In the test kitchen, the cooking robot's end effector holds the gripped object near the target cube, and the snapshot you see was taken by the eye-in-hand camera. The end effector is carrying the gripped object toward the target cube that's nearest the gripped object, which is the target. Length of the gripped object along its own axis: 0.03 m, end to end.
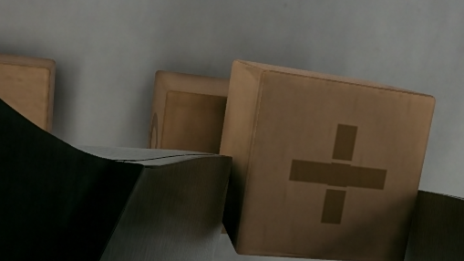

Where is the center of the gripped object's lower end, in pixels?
[292, 140]

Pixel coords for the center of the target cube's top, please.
[231, 168]

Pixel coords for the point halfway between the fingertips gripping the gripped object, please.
[316, 187]

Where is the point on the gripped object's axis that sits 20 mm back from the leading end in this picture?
[321, 161]

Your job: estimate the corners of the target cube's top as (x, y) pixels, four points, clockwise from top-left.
[166, 89], [310, 105], [288, 238], [149, 233]

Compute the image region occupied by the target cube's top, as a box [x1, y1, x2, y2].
[149, 89, 310, 238]

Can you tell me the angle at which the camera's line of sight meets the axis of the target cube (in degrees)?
20

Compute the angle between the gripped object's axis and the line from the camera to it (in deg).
18

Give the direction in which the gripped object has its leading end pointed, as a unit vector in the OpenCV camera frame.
[-0.28, -0.19, 0.94]

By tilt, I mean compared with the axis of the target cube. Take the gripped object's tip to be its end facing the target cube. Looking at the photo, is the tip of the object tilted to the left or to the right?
To the right.

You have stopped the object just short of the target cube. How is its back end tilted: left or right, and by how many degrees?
Left, 2°

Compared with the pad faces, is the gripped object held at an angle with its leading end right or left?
left

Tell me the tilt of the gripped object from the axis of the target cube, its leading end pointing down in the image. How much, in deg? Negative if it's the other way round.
+4

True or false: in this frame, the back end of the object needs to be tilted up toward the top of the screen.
False

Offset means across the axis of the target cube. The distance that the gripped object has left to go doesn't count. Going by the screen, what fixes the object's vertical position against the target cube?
Bring it lower

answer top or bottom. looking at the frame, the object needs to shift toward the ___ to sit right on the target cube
bottom

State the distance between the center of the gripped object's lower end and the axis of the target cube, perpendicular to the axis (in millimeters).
14
